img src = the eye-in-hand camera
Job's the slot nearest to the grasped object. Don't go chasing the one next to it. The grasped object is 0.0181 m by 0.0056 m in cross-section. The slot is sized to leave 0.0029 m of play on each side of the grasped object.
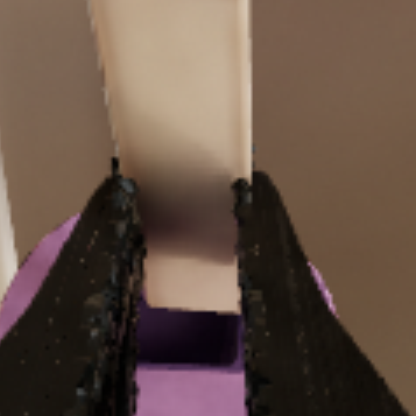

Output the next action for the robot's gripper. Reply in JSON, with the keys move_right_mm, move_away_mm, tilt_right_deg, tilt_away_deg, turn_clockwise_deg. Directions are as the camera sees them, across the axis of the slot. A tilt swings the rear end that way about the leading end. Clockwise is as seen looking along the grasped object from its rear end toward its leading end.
{"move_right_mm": -4.2, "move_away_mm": -0.9, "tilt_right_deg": 7, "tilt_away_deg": 7, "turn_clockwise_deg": -5}
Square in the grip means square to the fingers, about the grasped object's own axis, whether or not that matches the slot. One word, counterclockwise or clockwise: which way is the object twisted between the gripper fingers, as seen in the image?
clockwise
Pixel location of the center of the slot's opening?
(170,332)
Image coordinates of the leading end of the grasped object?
(199,293)
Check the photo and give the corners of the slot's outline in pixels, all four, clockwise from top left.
(104,299), (237,305), (239,367), (98,360)
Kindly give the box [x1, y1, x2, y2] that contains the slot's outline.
[98, 299, 239, 367]
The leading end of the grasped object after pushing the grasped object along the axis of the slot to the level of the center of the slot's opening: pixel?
(194,330)
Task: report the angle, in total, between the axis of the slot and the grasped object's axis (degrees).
10
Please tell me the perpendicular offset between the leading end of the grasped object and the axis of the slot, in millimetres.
4.3
